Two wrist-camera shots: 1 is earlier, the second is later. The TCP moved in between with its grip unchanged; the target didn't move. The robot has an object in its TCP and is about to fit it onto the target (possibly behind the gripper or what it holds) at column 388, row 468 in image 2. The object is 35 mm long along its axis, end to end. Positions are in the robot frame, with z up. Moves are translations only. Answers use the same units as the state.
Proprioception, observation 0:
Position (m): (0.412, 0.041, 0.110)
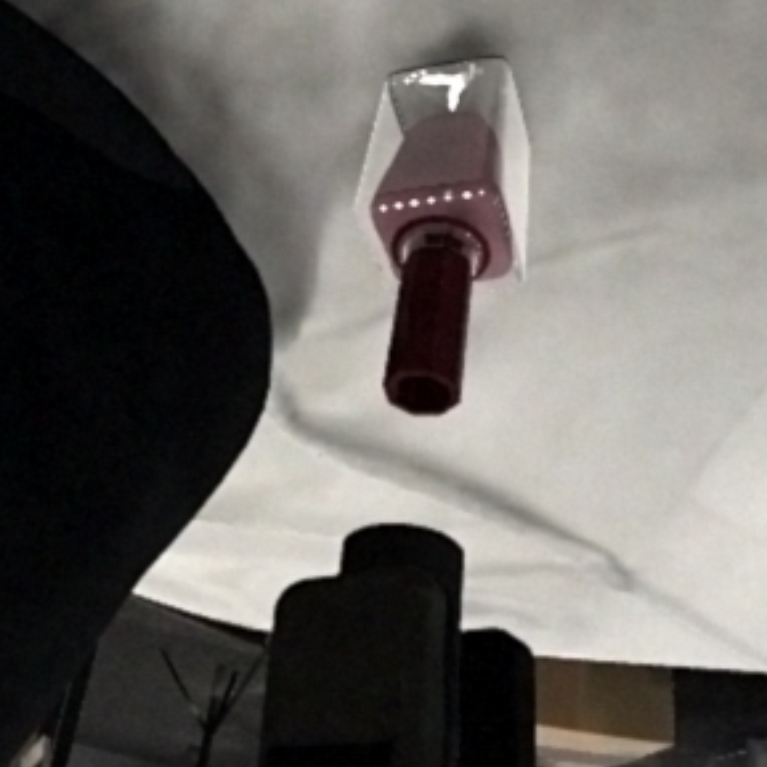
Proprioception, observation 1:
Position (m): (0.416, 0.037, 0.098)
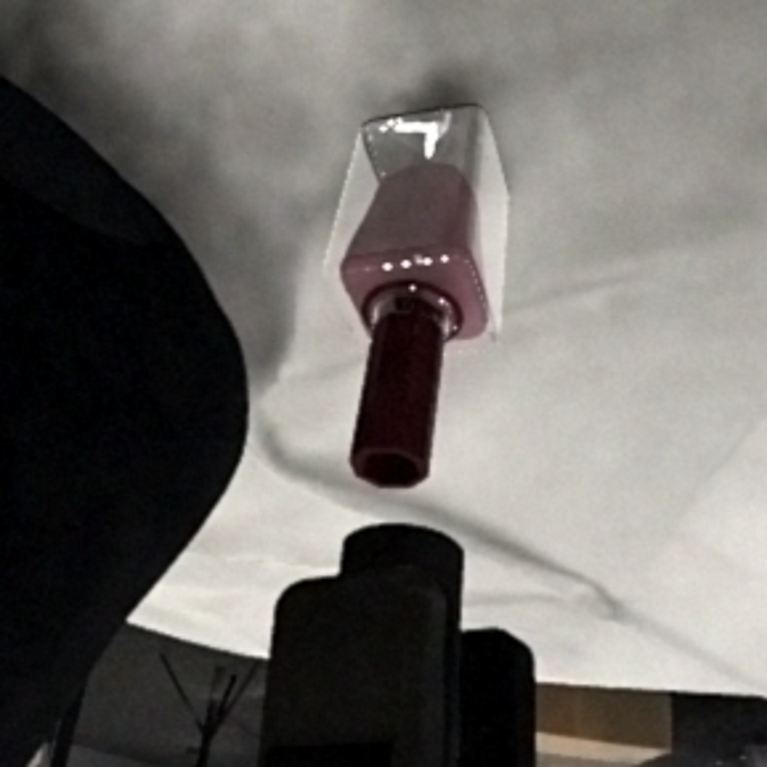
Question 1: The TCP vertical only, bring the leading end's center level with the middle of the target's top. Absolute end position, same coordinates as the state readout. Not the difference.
(0.416, 0.037, 0.080)
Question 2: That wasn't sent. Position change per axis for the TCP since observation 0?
(0.004, -0.004, -0.012)
